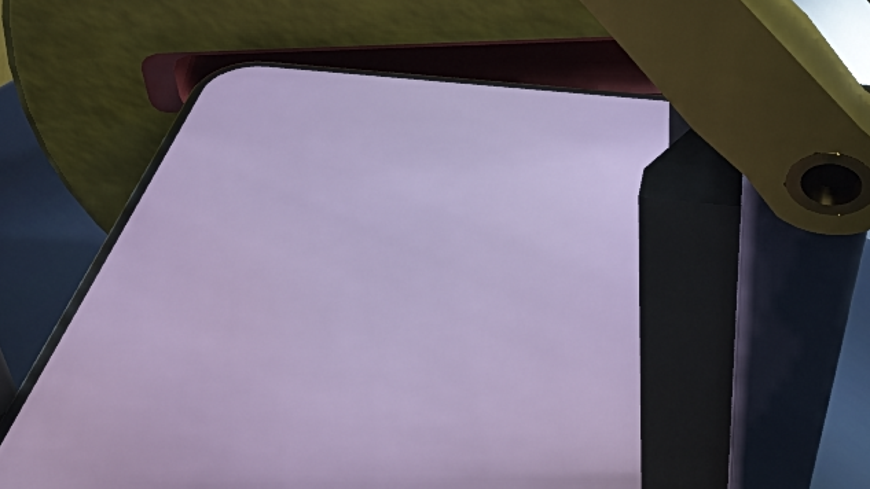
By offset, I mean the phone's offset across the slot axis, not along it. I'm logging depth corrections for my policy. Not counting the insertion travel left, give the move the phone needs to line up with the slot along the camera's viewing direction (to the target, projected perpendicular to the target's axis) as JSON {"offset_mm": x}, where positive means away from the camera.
{"offset_mm": 2}

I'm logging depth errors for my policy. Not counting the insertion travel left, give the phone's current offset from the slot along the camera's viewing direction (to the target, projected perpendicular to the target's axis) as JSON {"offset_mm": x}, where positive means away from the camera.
{"offset_mm": -2}

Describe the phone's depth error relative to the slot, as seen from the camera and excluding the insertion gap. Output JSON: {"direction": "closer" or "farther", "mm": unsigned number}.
{"direction": "closer", "mm": 2}

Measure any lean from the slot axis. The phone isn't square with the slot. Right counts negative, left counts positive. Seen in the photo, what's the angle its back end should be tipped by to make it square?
-9°

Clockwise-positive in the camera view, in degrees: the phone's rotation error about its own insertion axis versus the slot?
3°

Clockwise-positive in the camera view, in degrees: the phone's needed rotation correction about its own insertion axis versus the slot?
-3°

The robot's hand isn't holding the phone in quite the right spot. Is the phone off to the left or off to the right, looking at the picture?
It's off to the right.

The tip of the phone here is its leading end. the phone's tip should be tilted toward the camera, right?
yes
